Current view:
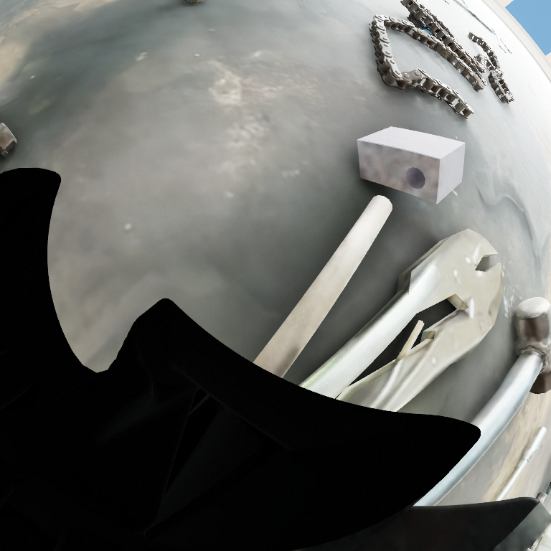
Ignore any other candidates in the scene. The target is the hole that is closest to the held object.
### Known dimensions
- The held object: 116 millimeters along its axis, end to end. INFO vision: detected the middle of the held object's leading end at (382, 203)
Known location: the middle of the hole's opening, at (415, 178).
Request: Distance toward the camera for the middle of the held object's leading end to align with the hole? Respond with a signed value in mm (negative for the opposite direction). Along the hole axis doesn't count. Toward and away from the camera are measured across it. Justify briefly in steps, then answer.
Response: Leading end at (382, 203), hole at (415, 178)
Gap along the axis ≈ 25.6 mm
Pushed straight in, it lands at (411, 183)
Its miss has a component of 6.4 px away from the camera
Scale that way ≈ 1.54 px/mm
Offset = 6.4 / 1.54 = 4.2 mm
Final answer: 4.2

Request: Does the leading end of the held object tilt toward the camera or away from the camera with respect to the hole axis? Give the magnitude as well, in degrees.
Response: away, 4°

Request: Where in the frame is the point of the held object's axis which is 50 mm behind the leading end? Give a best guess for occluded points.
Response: (327, 287)

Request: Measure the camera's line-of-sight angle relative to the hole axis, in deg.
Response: 36°

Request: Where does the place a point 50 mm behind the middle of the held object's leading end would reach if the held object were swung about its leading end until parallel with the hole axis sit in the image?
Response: (298, 260)
